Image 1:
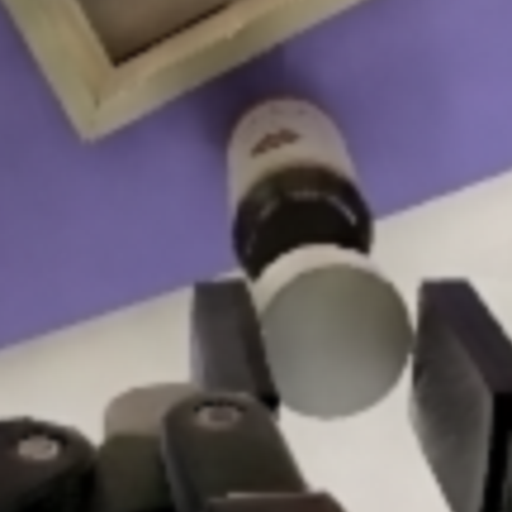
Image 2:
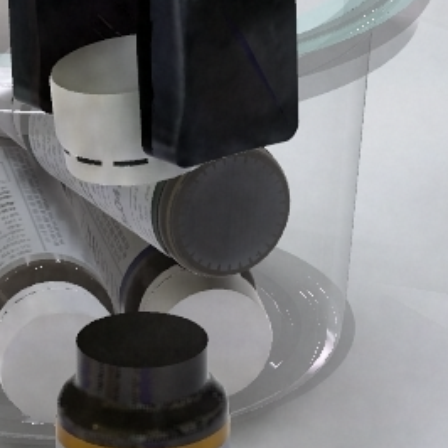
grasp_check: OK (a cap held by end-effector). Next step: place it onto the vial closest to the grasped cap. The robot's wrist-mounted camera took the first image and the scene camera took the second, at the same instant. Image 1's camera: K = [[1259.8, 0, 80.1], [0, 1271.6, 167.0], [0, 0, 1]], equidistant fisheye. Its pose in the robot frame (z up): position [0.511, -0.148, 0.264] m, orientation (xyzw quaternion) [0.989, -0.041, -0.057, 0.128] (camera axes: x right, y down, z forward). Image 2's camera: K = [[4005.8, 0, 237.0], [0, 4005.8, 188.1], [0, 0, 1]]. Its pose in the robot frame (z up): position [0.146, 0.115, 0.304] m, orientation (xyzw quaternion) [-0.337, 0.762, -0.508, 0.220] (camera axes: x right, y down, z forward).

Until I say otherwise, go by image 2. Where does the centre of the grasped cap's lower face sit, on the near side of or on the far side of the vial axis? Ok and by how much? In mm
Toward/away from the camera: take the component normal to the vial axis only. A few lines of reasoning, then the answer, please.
Image 2: leading end at [142, 154], vial at [142, 339]
Image 1: leading end at [318, 316], vial at [307, 253]
Let g be the gap along the axis, d the offset away from image 2's camera, and s the offset to the right in image 2
s ≈ 0.0 mm
In image 2 it looks 24.8 mm out along the axis: 0.91 g + 0.42 d = 24.8
In image 1 it looks -0.3 mm across the axis (right is positive): 0.64 d - 0.77 s = -0.3
Solving: g = 27.5 mm, d = -0.5 mm
Answer: 0.5 mm to the near side
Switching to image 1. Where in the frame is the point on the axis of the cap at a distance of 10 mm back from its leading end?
[330, 336]
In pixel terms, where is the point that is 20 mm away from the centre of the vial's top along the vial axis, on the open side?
[316, 298]
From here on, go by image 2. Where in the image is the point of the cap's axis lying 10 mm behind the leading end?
[131, 86]
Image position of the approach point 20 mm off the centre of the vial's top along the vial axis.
[141, 205]
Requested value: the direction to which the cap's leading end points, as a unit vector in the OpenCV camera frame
[0.13, 0.91, 0.39]
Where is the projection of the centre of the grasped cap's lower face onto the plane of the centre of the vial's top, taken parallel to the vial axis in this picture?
[142, 340]
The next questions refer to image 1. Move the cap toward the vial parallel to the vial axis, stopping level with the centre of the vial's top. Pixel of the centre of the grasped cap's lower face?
[305, 252]
